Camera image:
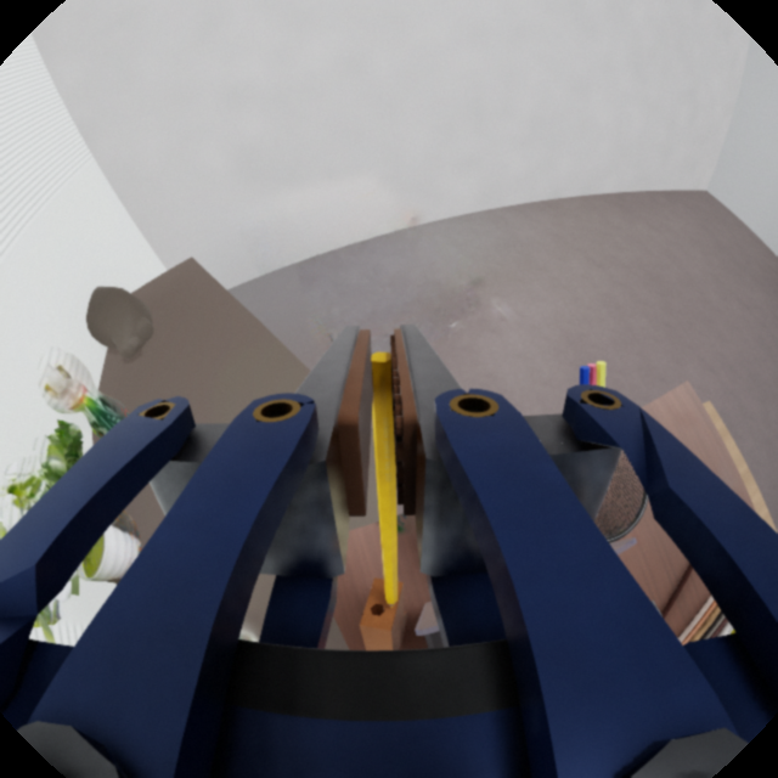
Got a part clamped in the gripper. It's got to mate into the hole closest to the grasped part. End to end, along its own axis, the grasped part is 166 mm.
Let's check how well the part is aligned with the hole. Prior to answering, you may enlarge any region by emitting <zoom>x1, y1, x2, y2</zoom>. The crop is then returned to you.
<zoom>310, 560, 440, 690</zoom>
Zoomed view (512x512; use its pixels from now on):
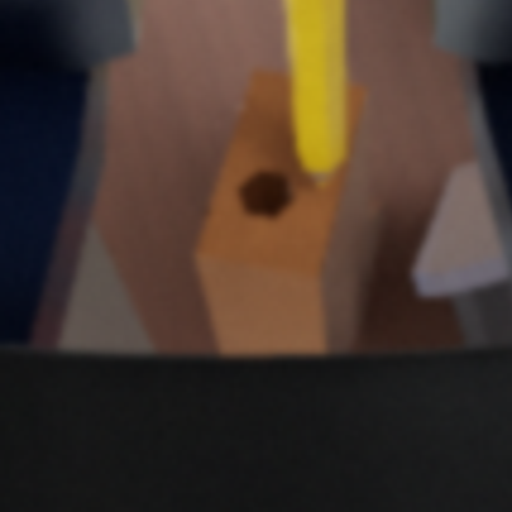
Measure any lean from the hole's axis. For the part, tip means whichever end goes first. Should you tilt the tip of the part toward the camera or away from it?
toward
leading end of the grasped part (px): (323, 183)
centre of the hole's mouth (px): (266, 194)
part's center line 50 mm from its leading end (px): (315, 33)
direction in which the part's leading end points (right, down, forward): [0.03, 0.86, 0.51]
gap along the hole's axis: 2.1 mm
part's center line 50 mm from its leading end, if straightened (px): (310, 9)
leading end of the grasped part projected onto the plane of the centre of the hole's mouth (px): (323, 189)
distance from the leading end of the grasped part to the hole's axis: 9.0 mm
